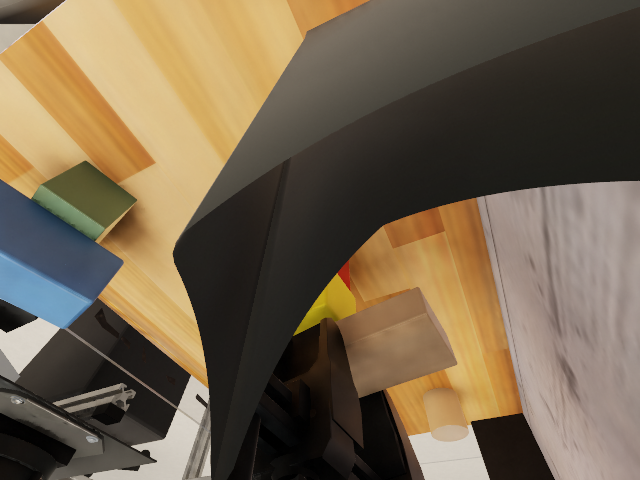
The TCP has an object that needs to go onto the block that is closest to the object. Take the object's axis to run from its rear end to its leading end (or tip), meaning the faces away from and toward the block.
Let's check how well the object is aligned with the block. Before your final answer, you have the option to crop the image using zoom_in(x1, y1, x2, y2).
zoom_in(230, 160, 550, 480)
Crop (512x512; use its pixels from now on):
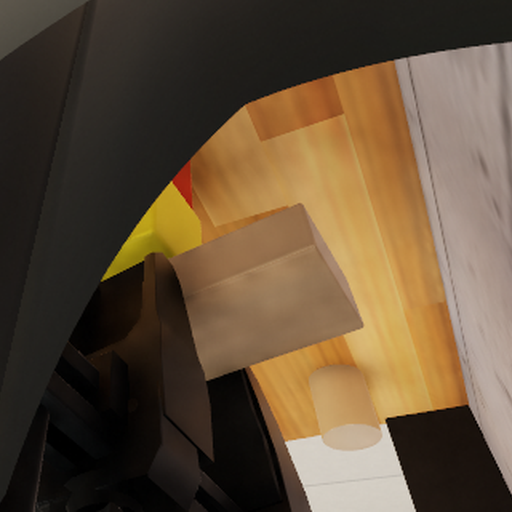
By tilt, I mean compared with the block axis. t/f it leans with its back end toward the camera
true
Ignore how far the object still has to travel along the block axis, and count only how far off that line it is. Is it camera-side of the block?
No.
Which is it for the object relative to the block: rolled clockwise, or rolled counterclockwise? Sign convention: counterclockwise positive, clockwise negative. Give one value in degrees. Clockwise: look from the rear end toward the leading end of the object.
+0.9
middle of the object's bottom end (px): (163, 305)
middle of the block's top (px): (133, 282)
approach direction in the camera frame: [0.04, -0.57, 0.82]
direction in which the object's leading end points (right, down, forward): [0.03, -0.50, 0.86]
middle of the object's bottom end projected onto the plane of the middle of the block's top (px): (163, 288)
